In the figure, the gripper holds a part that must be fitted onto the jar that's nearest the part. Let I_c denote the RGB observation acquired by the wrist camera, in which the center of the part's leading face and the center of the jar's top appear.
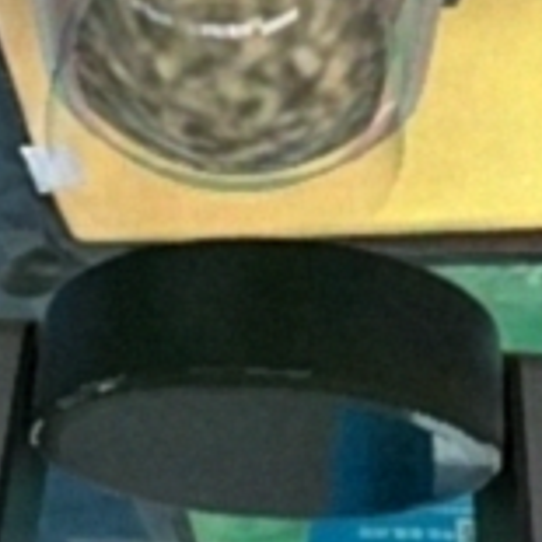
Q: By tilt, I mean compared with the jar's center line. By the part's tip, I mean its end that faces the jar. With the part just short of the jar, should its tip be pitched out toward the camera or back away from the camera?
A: Back away from the camera
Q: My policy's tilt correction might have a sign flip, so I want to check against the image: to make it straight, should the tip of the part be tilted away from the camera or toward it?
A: The tip should be tilted away from the camera.
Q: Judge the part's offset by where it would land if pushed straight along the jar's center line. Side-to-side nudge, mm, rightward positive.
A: -9.3 mm
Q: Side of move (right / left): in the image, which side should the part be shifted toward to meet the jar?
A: Left
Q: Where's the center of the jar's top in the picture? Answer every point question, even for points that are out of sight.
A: (226, 109)
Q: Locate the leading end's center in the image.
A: (268, 346)
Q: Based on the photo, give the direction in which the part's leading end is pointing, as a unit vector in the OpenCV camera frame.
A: [0.07, -0.93, 0.35]
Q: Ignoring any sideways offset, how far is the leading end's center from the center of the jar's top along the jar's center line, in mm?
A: 48.9 mm
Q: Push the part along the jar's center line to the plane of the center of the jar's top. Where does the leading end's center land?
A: (281, 110)
